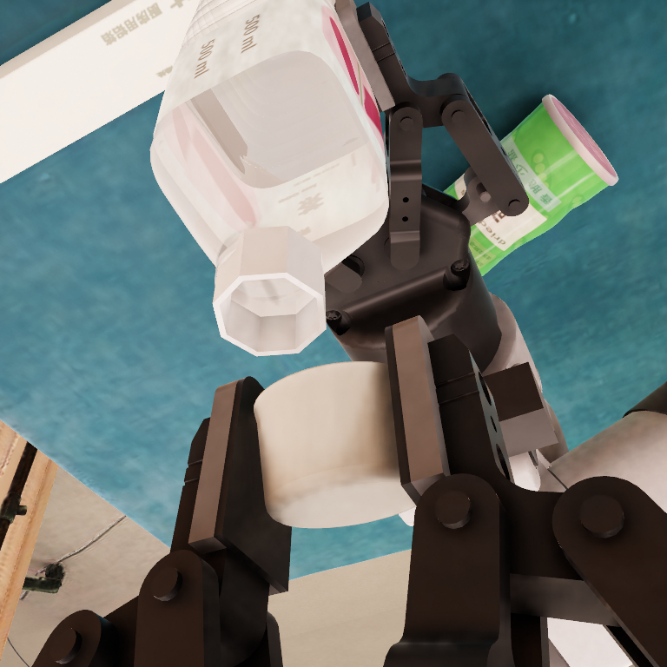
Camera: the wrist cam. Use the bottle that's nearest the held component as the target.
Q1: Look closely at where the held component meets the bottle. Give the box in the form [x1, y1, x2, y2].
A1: [110, 180, 500, 570]
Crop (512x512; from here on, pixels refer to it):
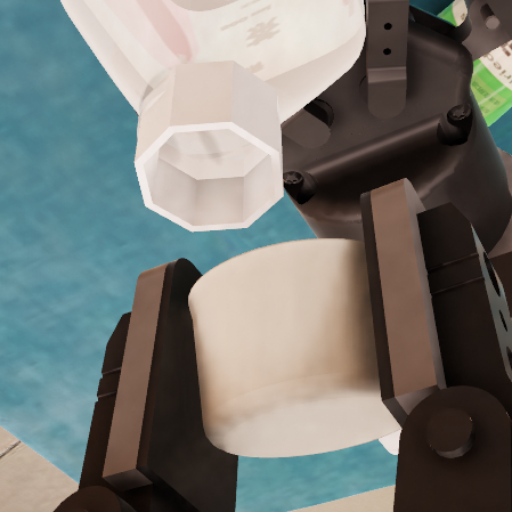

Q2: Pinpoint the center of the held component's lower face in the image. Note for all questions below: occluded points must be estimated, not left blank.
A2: [296, 288]

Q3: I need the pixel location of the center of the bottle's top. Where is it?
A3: [210, 180]

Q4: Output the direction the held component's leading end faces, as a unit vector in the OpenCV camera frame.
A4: [-0.15, -0.86, 0.49]

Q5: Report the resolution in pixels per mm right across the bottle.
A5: 5.8

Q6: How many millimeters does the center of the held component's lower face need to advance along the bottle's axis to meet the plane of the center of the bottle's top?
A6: 26.7 mm

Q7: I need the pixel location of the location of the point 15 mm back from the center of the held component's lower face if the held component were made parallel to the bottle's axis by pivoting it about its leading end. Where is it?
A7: [299, 371]

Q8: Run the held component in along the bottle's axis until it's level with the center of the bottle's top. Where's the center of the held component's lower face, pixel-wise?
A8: [290, 170]

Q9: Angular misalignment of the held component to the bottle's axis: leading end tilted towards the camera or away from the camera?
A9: towards

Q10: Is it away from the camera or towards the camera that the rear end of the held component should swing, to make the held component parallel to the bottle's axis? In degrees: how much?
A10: 16.5 degrees towards

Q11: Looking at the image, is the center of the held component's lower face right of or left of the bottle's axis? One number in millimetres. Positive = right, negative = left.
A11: 13.8

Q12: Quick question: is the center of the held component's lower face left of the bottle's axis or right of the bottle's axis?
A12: right

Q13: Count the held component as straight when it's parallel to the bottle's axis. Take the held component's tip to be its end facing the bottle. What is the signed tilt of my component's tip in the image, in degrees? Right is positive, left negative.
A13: -7.4°

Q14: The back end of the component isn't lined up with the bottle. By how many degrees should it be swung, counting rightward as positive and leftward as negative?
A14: -7.4°

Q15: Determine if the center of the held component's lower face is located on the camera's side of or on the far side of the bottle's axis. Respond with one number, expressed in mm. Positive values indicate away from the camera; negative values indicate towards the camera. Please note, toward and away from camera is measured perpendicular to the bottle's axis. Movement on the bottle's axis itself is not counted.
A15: -2.4

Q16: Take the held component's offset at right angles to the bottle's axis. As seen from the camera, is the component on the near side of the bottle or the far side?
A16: near
